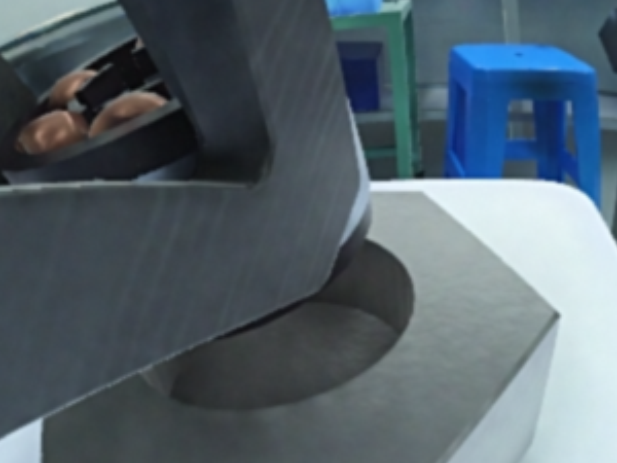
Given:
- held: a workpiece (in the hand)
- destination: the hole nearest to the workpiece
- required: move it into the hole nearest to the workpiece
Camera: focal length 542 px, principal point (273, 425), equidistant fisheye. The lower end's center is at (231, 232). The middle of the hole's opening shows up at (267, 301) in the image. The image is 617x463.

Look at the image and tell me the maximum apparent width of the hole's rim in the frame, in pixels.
290 px

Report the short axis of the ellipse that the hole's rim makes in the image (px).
171 px

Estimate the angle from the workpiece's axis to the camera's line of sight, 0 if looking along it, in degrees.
56°

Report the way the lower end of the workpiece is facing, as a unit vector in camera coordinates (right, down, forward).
[0.32, 0.49, 0.81]

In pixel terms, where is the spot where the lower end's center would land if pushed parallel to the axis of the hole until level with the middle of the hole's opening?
(251, 301)

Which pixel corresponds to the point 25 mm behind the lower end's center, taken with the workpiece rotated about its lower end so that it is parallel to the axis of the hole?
(174, 37)

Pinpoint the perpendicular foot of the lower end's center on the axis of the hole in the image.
(249, 231)

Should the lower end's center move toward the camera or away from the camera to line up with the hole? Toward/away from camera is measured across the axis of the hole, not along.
toward

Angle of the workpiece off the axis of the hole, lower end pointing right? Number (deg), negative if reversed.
8

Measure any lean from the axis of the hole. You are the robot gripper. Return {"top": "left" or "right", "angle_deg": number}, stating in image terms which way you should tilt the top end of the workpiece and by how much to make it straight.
{"top": "right", "angle_deg": 8}

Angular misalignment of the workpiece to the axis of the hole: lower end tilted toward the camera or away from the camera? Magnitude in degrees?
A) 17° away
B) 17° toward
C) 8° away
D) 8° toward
C

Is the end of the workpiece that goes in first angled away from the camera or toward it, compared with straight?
away
